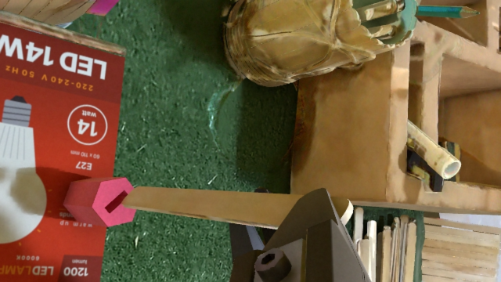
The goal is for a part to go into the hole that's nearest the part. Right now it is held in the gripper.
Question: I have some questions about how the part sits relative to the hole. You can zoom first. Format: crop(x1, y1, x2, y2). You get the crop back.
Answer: crop(80, 140, 180, 240)
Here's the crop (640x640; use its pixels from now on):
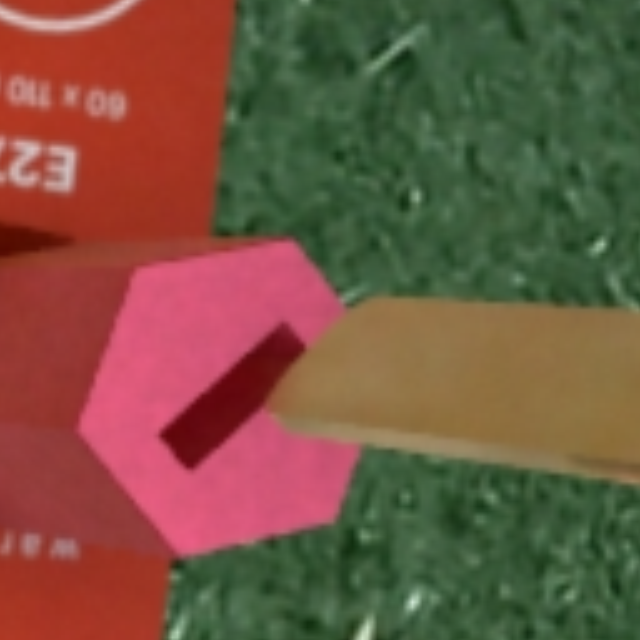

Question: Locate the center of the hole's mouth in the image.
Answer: (237, 395)

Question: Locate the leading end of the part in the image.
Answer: (314, 363)

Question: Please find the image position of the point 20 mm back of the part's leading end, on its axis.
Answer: (446, 376)

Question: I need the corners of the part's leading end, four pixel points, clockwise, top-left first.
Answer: (350, 302), (371, 324), (278, 425), (256, 403)

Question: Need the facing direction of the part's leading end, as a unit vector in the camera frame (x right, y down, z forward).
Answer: [-0.57, 0.05, 0.82]

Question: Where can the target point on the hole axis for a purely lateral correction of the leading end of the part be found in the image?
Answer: (337, 402)

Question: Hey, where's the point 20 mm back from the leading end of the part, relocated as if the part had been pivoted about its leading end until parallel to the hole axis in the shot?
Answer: (451, 370)

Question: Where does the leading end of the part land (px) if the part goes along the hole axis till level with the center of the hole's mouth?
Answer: (215, 358)

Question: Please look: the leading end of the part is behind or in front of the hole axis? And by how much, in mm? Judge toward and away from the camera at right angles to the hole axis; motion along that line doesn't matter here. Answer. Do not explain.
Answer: 1.8 mm in front

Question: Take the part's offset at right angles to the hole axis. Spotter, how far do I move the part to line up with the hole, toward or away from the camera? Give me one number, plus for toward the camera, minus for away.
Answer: -1.8 mm

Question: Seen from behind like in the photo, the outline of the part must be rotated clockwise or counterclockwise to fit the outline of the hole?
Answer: clockwise

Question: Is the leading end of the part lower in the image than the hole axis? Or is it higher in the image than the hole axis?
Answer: higher

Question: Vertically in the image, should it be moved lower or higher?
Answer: Lower

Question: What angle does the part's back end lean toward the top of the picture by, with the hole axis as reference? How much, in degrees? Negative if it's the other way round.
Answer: -1

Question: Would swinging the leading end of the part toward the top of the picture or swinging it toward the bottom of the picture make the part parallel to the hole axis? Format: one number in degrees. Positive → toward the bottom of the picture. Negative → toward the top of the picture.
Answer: +1

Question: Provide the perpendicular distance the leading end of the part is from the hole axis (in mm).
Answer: 3.0

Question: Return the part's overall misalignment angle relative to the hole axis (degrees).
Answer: 1
